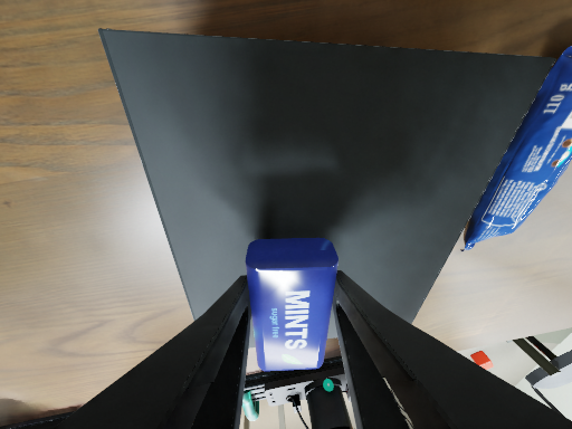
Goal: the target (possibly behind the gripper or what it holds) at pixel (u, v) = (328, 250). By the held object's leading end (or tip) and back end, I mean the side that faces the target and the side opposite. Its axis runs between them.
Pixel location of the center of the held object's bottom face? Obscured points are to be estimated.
(289, 293)

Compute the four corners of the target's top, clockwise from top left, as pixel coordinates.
(93, 25), (561, 56), (410, 329), (204, 354)

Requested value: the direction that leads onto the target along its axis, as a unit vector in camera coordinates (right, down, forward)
[-0.13, -0.49, 0.86]

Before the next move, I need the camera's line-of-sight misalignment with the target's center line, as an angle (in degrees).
44 degrees

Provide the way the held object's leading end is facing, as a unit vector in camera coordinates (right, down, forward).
[-0.04, -0.45, 0.89]

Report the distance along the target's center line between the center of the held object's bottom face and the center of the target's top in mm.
16 mm

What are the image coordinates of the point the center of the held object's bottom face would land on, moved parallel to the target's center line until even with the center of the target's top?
(285, 272)

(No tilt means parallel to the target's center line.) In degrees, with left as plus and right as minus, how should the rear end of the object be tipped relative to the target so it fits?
-4°

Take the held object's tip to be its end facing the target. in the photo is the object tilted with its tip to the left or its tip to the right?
right

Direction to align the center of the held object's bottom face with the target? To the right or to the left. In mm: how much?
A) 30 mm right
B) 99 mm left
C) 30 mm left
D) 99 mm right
A

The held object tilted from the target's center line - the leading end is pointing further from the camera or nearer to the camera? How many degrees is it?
Further, 4 degrees

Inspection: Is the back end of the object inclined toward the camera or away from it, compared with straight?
The back end is inclined 4° toward the camera.

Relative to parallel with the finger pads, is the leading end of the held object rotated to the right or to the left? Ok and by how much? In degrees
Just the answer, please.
Left, 1 degree

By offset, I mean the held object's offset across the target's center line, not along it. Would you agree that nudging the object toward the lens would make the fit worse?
No

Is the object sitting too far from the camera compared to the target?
Yes
